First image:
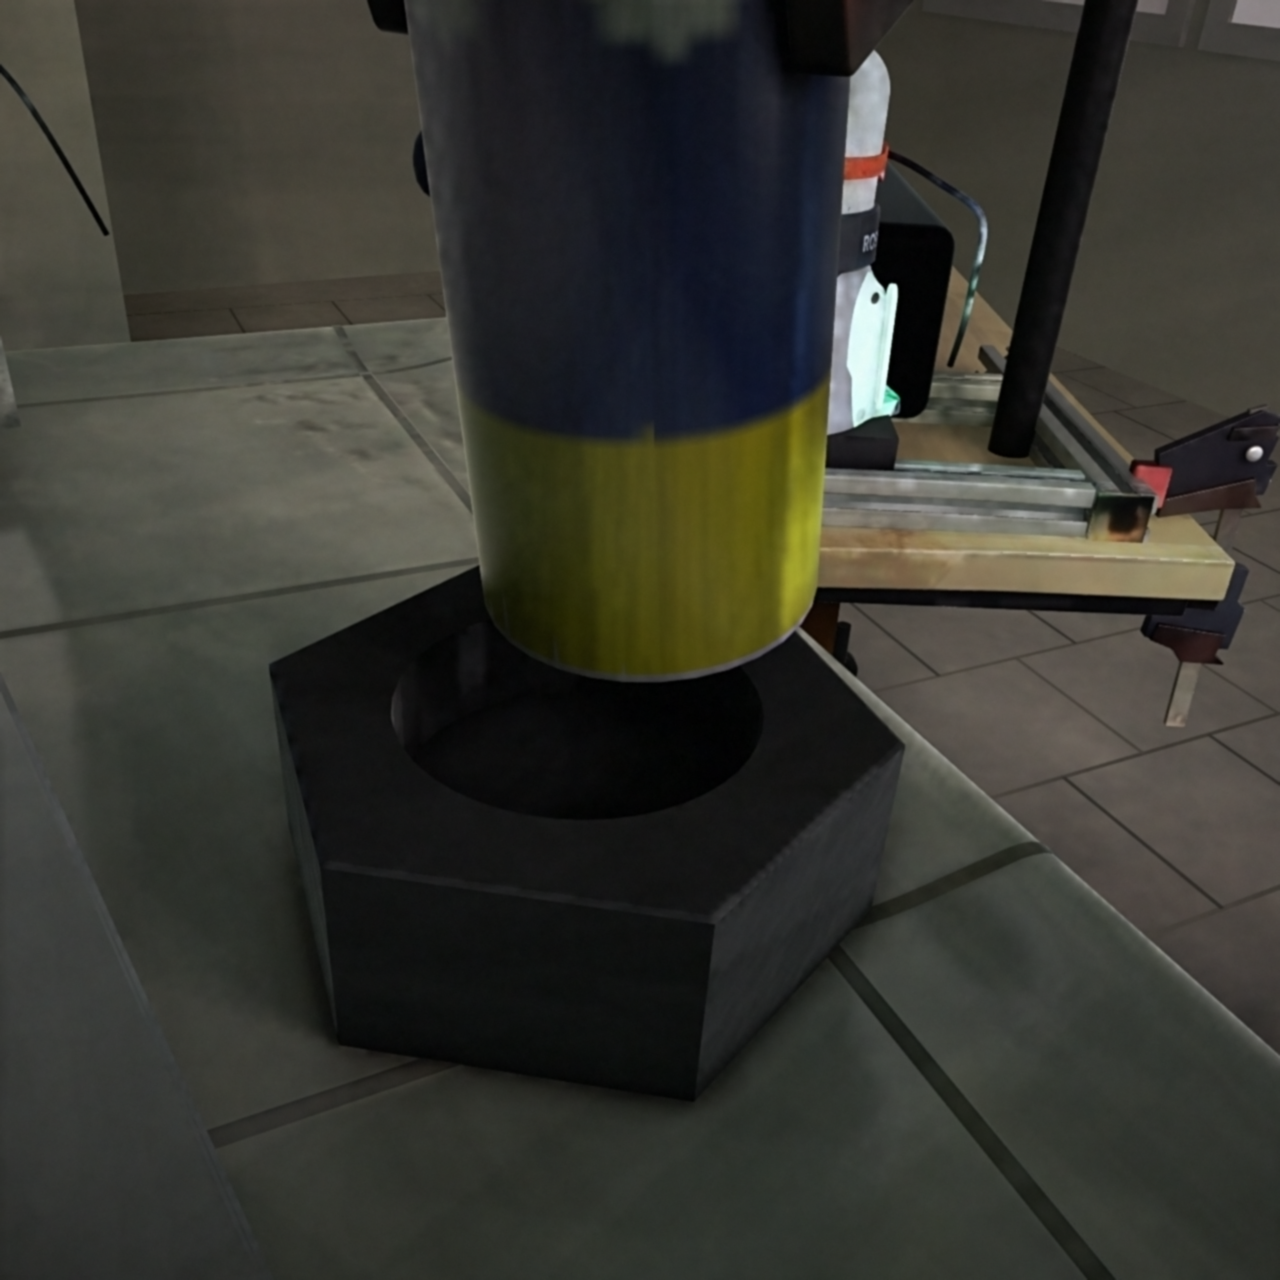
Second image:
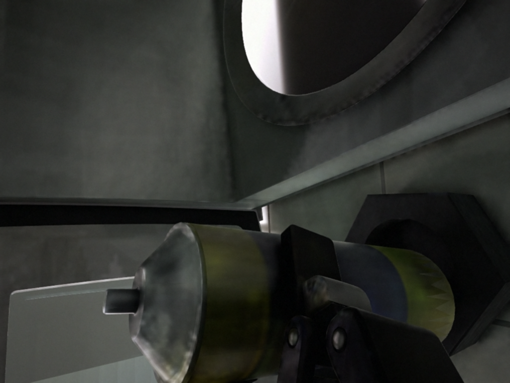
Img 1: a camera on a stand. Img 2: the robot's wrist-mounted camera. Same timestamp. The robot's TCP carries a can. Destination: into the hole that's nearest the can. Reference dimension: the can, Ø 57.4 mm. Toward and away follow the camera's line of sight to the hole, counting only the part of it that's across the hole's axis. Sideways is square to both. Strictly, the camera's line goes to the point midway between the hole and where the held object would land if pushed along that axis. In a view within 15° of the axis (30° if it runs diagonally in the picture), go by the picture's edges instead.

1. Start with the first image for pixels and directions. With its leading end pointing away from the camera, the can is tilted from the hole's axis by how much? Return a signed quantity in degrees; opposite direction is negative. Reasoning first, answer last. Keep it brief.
If it were straight, the can would be seen about 62° from end-on
It's seen about 56° from end-on
Its tail end leans 62 - 56 = 6° toward the camera, so its leading end points away from the camera
=> +6

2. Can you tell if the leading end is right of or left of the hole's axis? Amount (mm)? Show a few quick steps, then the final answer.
Leading end at (649, 581), hole at (579, 700)
Gap along the axis ≈ 15.2 mm
Pushed straight in, it lands at (644, 656)
Its miss has a component of 63.1 px right
Scale that way ≈ 5.74 px/mm
Offset = 63.1 / 5.74 = 11.0 mm
=> Right, 11.0 mm

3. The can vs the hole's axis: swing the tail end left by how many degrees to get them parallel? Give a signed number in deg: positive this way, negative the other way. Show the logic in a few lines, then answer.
Leading end at (649, 581)
50 mm back along its center line: (639, 302)
If it were straight, that would be at (669, 292)
The difference has a component of 29.0 px left
At about 6.66 px/mm, that's 29.0 / 6.66 = 4.4 mm
Its tail end leans asin(4.4 / 50) = 5° that way, so its leading end points right
=> -5

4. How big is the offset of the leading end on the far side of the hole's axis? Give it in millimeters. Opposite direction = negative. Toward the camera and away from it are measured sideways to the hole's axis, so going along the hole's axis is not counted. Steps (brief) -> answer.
The first image: leading end at (649, 581), hole at (579, 700)
The second image: leading end at (404, 297), hole at (402, 266)
Let g be the gap along the axis, d the offset away from the first image's camera, and s the offset to the right in the first image
s ≈ 11.0 mm
In the first image it looks 20.9 mm out along the axis: 0.83 g + 0.56 d - 0.02 s = 20.9
In the second image it looks 3.7 mm out along the axis: 0.52 g - 0.67 d + 0.54 s = 3.7
Solving: g = 15.2 mm, d = 15.2 mm
=> +15.2
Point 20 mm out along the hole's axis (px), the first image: (582, 597)
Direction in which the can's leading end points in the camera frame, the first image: [0.03, 0.80, 0.59]
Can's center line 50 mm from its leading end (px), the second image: (346, 298)
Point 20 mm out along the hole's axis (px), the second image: (384, 268)
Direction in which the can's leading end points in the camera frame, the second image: [0.84, 0.17, 0.51]
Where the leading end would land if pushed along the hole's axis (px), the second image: (417, 294)

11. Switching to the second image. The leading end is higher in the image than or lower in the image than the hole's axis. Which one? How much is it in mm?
Lower, 18.4 mm

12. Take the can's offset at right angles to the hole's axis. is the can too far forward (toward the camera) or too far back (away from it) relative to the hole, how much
too far forward, 3.5 mm
